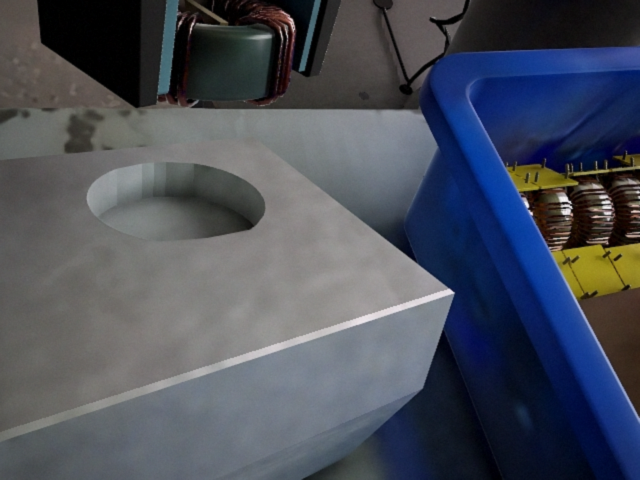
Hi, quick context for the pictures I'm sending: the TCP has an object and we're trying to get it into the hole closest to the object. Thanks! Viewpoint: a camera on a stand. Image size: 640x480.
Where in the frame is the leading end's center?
(200, 86)
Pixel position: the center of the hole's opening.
(179, 197)
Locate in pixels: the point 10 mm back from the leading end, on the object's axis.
(203, 37)
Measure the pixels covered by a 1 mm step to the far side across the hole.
1.9
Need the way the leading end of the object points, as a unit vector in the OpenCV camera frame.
[-0.15, 0.86, 0.50]
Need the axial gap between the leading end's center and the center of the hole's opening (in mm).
29
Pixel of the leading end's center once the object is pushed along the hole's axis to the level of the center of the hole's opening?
(193, 207)
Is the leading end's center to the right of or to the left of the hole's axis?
Right
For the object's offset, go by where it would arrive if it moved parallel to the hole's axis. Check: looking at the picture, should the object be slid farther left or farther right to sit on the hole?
Farther left
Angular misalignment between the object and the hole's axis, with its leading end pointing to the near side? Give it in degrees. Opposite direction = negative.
0
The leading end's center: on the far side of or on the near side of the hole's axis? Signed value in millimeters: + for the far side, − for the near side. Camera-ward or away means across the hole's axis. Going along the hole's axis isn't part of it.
-4
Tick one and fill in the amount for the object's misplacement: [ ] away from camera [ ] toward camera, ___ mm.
Toward camera, 4 mm
